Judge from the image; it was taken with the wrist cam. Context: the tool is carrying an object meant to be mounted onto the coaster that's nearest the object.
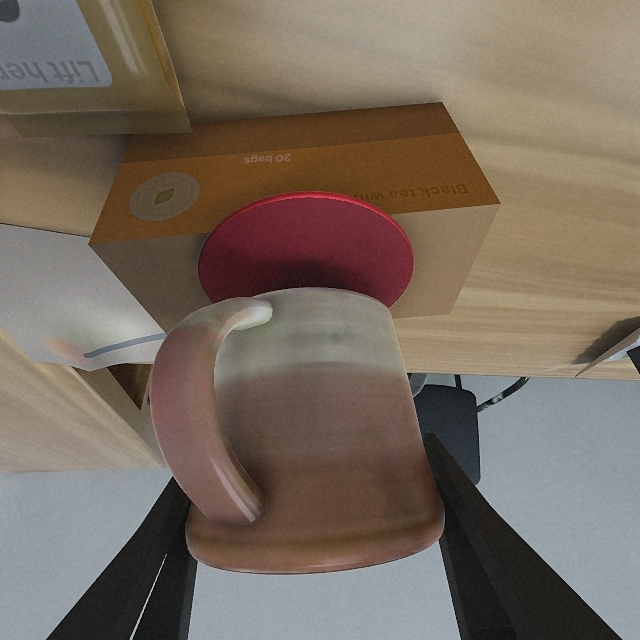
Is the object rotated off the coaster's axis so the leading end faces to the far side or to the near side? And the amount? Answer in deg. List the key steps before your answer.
If it were straight, the object would be seen about 59° from end-on
It's seen about 68° from end-on
Its tail end leans 68 - 59 = 9° to the far side, so its leading end points to the near side
=> Near side, 9 degrees

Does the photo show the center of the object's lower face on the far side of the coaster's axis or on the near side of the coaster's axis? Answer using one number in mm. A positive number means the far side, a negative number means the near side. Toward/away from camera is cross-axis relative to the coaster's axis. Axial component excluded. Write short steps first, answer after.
Leading end at [308, 323], coaster at [308, 285]
Gap along the axis ≈ 10.6 mm
Pushed straight on, it lands at [307, 304]
Its miss has a component of 19.5 px to the far side
Scale that way ≈ 1.31 px/mm
Offset = 19.5 / 1.31 = 14.9 mm
=> +14.9

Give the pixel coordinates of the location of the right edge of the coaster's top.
[412, 280]

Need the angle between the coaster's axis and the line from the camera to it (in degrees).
52 degrees

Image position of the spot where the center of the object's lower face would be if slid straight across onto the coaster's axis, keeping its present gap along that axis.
[309, 305]
